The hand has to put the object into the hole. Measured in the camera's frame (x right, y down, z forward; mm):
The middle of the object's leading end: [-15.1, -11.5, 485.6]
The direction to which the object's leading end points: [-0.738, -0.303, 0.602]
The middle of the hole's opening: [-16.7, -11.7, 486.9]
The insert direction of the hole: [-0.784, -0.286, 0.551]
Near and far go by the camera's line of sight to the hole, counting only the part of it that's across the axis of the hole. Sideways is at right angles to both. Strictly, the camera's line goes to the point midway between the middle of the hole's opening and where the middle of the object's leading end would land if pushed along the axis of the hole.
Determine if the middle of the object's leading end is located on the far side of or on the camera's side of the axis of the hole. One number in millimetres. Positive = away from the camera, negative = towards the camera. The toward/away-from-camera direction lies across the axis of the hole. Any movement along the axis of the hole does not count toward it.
-0.2
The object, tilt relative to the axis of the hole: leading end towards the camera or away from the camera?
away
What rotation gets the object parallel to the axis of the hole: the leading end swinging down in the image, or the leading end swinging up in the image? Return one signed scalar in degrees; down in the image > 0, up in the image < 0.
1.8
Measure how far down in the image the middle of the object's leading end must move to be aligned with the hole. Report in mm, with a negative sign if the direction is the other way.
0.4
